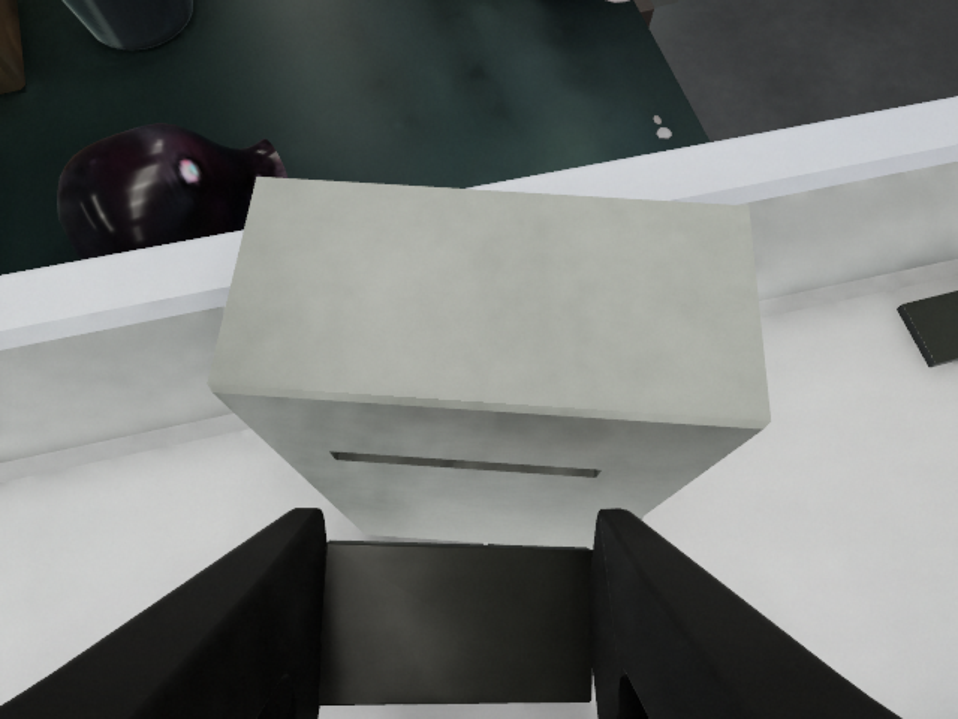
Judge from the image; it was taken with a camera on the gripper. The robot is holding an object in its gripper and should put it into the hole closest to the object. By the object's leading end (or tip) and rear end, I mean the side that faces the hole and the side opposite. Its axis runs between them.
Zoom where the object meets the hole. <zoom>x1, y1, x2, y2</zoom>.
<zoom>250, 239, 730, 719</zoom>
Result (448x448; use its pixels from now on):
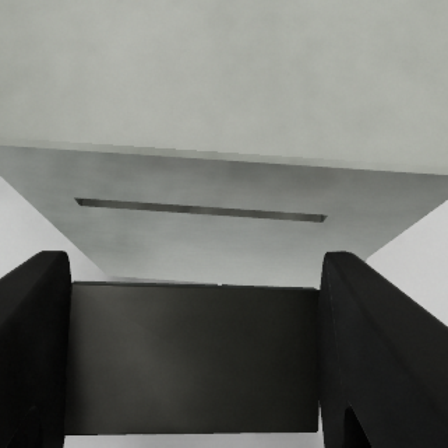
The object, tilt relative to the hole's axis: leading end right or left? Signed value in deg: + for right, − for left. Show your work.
Leading end at (198, 285)
10 mm back along its center line: (194, 379)
If it were straight, that would be at (191, 382)
The difference has a component of 2.5 px right
At about 9.29 px/mm, that's 2.5 / 9.29 = 0.3 mm
Its rear end leans asin(0.3 / 10) = 2° that way, so its leading end points left
=> -2
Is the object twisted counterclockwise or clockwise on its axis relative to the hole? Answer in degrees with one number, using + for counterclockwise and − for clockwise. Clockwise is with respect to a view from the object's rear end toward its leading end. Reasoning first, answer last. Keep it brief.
Across its leading end, its midline runs from (71, 281) to (318, 288)
Matched to the hole, that would run from (74, 279) to (324, 291)
So it's rolled about 11° clockwise
=> -11
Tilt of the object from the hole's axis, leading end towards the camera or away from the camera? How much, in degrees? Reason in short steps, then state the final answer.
If it were straight, the object would be seen about 83° from end-on
It's seen about 96° from end-on
Its rear end leans 96 - 83 = 13° away from the camera, so its leading end points towards the camera
=> 13 deg towards
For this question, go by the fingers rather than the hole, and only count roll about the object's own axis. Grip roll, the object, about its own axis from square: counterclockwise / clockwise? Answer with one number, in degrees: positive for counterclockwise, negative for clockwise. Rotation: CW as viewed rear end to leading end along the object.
-10
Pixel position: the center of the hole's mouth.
(200, 210)
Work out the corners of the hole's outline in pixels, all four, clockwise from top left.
(73, 197), (328, 215), (322, 222), (79, 205)
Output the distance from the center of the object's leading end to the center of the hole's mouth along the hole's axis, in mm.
8.5
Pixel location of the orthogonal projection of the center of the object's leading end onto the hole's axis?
(194, 284)
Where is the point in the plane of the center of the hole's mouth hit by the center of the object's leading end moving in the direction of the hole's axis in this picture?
(204, 210)
